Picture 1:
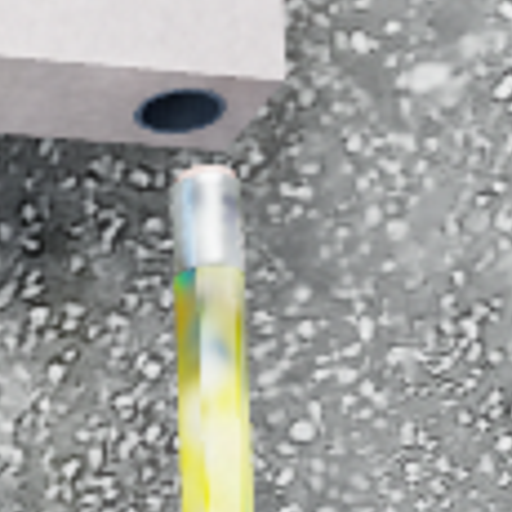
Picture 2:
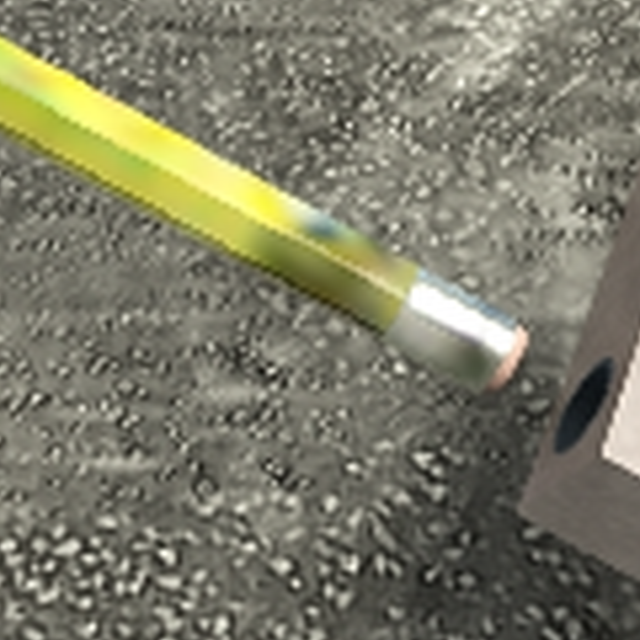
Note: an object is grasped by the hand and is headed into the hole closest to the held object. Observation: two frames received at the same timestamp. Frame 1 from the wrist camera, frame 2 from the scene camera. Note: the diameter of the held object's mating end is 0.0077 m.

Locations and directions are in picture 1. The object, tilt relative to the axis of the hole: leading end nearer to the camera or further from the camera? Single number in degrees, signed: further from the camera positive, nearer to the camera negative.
-1

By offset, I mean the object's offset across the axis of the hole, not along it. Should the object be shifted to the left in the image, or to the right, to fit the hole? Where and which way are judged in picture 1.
It should be shifted to the left.

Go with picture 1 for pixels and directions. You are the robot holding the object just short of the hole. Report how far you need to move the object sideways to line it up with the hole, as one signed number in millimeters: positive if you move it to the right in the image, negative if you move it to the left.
-2 mm

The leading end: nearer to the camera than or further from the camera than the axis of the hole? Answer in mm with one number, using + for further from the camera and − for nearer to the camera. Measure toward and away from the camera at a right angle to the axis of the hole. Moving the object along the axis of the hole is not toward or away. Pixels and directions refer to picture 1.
-2

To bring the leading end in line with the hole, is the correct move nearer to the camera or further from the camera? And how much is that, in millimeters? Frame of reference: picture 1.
Further, 2 mm
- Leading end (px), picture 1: (202, 175)
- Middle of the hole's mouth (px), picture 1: (179, 111)
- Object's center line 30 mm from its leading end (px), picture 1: (211, 445)
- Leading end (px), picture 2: (512, 360)
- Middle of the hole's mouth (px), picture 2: (583, 405)
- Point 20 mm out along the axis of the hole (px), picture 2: (392, 300)
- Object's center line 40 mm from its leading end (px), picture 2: (115, 145)
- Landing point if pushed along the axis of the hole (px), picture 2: (593, 405)
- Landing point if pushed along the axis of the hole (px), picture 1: (199, 100)
